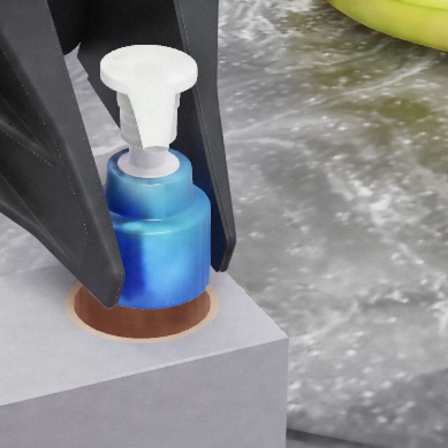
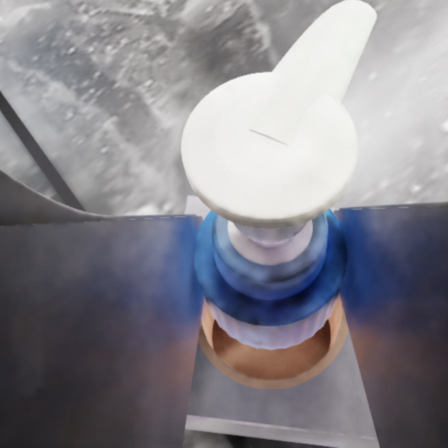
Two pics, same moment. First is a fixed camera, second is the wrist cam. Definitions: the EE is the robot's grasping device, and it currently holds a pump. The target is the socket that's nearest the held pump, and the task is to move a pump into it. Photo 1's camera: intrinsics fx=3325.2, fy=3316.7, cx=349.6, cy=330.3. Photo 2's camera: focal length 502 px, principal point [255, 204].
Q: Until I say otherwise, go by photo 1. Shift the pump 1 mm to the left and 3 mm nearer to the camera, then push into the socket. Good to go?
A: Not yet. That move goes the wrong way. Move the pump 1 mm to the left and 3 mm further from the camera. Then push it straight in.
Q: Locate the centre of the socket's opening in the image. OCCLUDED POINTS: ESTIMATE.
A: [142, 303]
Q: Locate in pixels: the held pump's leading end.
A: [148, 279]
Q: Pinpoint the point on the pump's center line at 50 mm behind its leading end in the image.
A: [149, 95]
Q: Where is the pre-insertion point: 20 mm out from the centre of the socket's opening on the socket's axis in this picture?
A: [142, 231]
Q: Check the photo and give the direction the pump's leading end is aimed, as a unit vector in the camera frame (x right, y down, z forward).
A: [-0.04, 0.86, 0.51]
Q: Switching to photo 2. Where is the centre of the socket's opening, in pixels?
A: [271, 306]
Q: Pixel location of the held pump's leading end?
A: [271, 283]
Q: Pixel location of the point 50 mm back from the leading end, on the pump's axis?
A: [269, 167]
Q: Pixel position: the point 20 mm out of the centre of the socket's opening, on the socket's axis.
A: [271, 278]
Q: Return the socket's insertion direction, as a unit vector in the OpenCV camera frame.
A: [0.03, 0.47, 0.88]
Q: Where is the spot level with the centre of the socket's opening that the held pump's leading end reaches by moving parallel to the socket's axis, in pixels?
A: [271, 294]
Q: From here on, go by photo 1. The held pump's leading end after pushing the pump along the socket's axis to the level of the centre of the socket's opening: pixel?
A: [147, 308]
